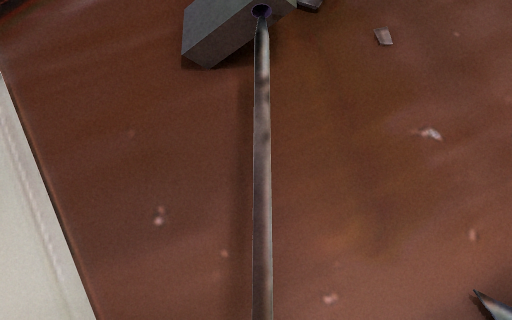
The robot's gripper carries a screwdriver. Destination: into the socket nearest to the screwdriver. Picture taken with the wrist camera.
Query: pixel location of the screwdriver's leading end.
(261, 18)
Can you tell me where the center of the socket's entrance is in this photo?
(261, 11)
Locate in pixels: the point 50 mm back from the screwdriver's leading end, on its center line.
(265, 110)
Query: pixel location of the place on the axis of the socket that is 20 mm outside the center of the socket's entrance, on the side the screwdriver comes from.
(262, 47)
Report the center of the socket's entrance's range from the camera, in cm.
22.6 cm
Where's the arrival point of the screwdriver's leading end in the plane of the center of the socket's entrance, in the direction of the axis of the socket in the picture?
(261, 11)
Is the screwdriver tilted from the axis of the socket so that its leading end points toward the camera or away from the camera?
away
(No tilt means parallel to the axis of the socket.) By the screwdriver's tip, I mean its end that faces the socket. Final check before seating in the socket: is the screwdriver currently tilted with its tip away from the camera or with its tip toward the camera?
It is tilted with its tip 5° away from the camera.
